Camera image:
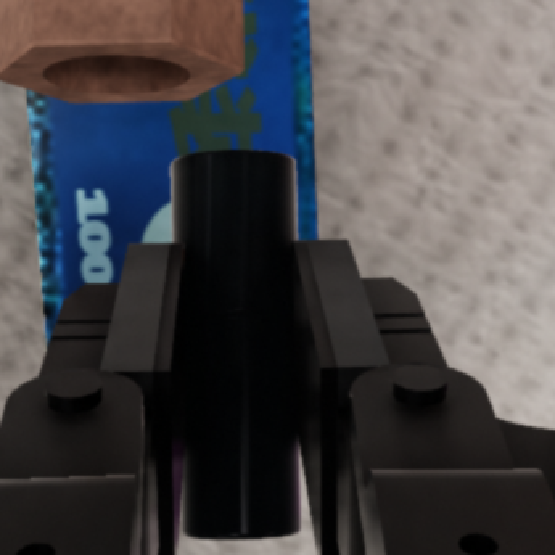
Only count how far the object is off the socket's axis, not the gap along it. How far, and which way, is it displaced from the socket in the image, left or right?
15.2 mm right
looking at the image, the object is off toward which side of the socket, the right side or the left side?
the right side
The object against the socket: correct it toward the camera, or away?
away
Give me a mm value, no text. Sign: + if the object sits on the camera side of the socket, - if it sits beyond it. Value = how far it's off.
6.3
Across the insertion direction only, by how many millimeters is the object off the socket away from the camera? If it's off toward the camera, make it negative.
-6.3 mm
